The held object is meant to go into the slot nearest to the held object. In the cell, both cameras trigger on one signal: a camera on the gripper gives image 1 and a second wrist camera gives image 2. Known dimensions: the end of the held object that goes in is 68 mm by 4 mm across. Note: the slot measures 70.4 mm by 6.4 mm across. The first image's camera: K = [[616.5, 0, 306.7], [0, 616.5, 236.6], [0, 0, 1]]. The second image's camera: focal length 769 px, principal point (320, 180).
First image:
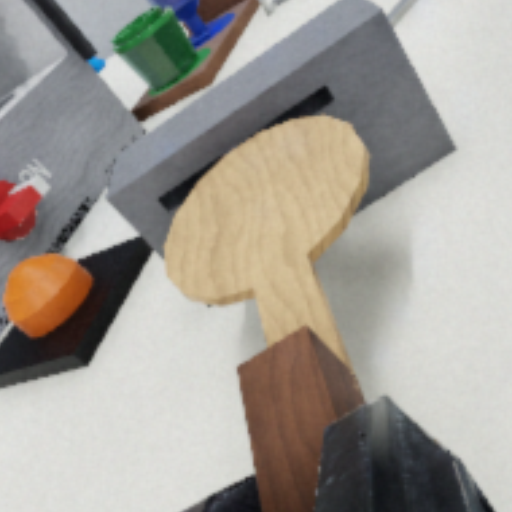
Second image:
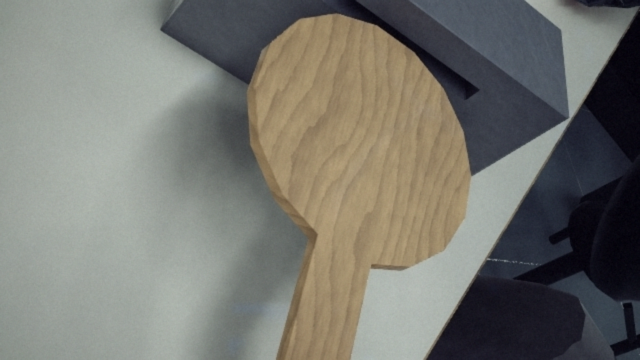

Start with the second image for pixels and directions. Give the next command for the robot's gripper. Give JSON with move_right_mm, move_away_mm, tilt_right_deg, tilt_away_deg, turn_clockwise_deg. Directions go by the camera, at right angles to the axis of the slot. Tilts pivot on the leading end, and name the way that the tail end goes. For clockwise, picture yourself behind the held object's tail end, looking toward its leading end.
{"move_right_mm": -2.2, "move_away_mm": 1.2, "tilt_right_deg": 5, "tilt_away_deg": -6, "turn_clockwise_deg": 1}
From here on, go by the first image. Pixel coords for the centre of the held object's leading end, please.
(244, 148)
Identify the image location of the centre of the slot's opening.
(244, 150)
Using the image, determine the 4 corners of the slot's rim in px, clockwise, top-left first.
(156, 199), (325, 84), (335, 99), (168, 212)
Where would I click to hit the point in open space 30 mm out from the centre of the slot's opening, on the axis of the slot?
(252, 186)
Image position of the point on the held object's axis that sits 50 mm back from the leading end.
(271, 235)
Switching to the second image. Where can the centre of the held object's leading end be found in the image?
(391, 41)
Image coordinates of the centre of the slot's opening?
(384, 32)
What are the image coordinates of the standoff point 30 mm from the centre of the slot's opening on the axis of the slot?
(375, 108)
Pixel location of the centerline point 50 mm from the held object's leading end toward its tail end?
(355, 189)
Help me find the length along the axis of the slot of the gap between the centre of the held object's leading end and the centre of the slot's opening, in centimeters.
0.5 cm
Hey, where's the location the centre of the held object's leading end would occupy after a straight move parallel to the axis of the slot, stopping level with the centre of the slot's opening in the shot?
(392, 30)
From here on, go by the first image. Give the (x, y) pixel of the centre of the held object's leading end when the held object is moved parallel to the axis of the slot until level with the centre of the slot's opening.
(243, 143)
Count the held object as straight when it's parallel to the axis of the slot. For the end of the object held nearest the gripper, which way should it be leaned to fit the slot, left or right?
left
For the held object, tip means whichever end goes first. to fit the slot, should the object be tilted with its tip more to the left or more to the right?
right
